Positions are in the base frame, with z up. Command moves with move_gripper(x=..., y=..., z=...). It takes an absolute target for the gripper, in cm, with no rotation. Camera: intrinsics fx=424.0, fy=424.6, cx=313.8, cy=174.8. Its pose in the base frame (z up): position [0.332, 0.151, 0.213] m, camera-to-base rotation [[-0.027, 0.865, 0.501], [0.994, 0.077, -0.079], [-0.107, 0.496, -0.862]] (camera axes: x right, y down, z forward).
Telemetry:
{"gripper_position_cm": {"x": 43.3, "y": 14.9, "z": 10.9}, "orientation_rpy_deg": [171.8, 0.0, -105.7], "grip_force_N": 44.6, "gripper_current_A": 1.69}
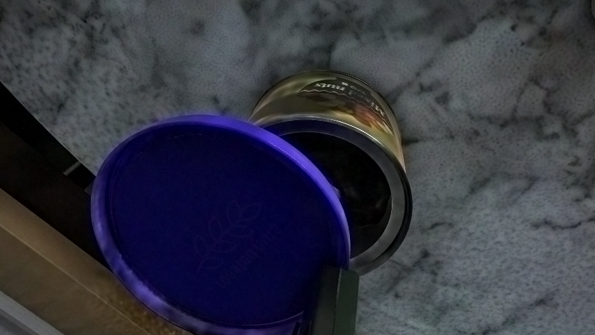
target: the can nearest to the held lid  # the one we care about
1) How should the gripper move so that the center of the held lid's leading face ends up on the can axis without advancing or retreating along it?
move_gripper(x=44.7, y=17.4, z=10.9)
